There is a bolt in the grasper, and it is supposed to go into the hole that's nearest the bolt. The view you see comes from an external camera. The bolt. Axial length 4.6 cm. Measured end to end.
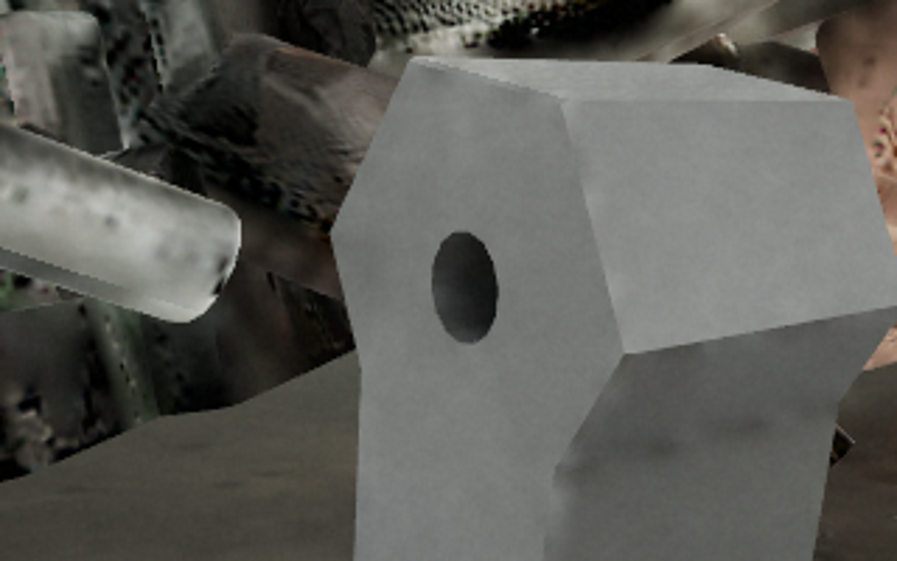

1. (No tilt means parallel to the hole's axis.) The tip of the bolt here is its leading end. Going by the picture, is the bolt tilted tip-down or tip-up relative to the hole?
tip-down

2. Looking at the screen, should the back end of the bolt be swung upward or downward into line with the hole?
downward
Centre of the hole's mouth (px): x=464, y=287
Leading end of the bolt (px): x=209, y=266
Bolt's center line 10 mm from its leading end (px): x=54, y=213
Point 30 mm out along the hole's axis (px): x=27, y=340
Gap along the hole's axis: 19 mm
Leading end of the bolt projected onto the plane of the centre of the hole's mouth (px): x=453, y=244
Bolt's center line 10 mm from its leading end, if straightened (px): x=42, y=282
